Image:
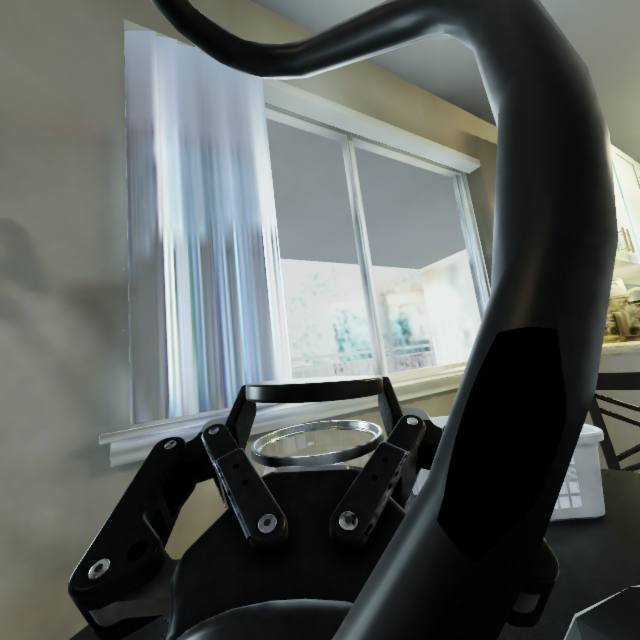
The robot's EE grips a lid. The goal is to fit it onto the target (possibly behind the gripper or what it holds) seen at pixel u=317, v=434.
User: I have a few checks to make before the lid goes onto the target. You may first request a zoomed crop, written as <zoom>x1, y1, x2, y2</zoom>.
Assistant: <zoom>200, 340, 420, 560</zoom>
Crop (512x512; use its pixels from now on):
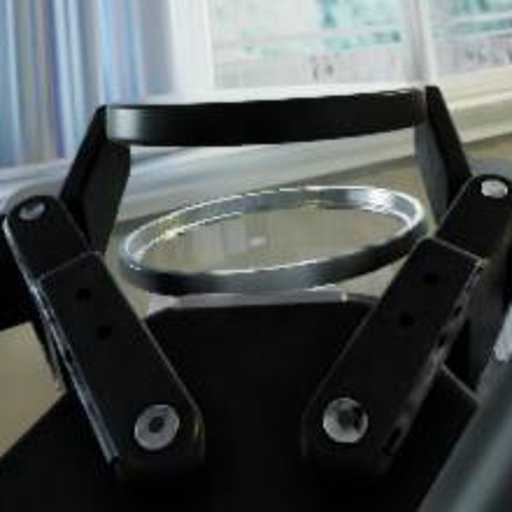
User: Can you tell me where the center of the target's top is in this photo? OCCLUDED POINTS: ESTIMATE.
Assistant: [272, 221]
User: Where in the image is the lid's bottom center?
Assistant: [268, 127]
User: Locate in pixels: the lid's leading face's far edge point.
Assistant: [266, 115]
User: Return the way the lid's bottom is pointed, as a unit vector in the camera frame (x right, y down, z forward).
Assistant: [0.06, 0.98, -0.17]
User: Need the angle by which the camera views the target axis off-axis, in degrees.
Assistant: 77°
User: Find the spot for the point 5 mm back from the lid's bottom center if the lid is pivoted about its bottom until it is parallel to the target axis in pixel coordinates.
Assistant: [266, 107]
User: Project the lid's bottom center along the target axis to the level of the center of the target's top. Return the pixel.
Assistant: [278, 217]
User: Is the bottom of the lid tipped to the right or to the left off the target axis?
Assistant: Left
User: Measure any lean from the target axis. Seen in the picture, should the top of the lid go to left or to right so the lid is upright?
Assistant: left
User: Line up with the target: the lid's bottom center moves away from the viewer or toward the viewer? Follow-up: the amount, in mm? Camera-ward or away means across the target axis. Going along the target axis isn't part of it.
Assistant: Hard to tell from this view: somewhere between 10.0 mm toward and 1.0 mm away. A closer look or another angle would help.
